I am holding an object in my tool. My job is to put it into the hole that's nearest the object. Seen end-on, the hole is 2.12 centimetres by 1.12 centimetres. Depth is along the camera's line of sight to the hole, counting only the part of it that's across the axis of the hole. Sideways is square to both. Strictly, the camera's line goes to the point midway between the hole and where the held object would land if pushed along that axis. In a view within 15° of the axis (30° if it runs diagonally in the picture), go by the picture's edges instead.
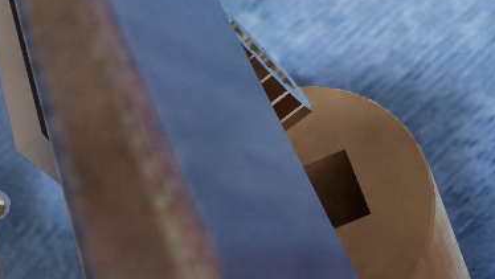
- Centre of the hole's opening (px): (289, 208)
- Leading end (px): (255, 145)
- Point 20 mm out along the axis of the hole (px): (249, 138)
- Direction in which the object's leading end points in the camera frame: [0.54, 0.61, 0.58]
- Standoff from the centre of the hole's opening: 21.2 mm
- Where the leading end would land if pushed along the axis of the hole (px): (298, 219)
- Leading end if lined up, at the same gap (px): (246, 134)

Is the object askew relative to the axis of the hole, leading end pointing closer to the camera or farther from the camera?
Closer

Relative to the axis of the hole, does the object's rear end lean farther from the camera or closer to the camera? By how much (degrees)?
Farther, 9°

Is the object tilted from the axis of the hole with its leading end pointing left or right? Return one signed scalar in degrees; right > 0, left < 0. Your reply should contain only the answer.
13

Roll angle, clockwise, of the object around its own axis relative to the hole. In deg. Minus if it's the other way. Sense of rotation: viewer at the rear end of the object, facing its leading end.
-7

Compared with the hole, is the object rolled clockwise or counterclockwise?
Counterclockwise

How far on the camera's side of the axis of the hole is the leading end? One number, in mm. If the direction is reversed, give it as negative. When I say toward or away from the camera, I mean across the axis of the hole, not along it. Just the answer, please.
2.2

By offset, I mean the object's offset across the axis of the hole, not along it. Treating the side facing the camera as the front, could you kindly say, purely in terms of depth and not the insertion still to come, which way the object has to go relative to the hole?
Toward the back
